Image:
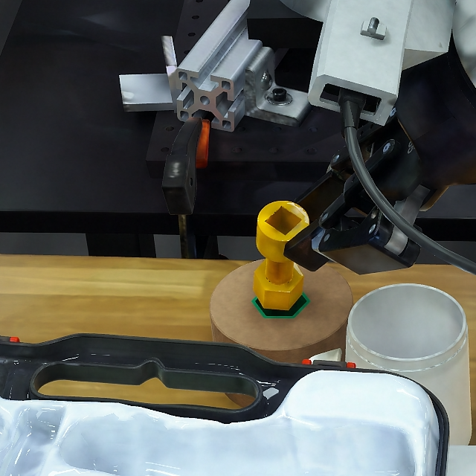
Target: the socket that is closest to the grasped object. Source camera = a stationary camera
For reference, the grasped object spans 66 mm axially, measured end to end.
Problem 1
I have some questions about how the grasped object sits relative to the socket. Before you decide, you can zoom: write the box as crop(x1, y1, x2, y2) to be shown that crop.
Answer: crop(140, 120, 350, 330)
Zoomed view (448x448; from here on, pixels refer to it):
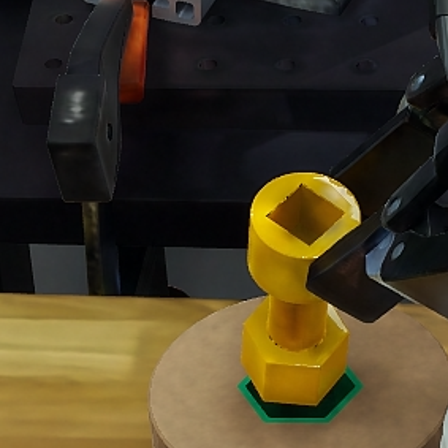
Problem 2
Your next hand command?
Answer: Swing the grasped object's back end 6° to the left and 14° further from the camera, pivoting on its leading end. Shift the grasped object 1.5 mm to the right. Then push it straight in.
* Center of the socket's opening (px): [300, 386]
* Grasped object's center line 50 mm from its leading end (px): [303, 253]
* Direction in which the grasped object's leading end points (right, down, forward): [-0.04, 0.62, 0.78]
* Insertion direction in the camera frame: [0.08, 0.78, 0.62]
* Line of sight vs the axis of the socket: 50°
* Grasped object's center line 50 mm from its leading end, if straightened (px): [281, 221]
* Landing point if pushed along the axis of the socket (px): [294, 386]
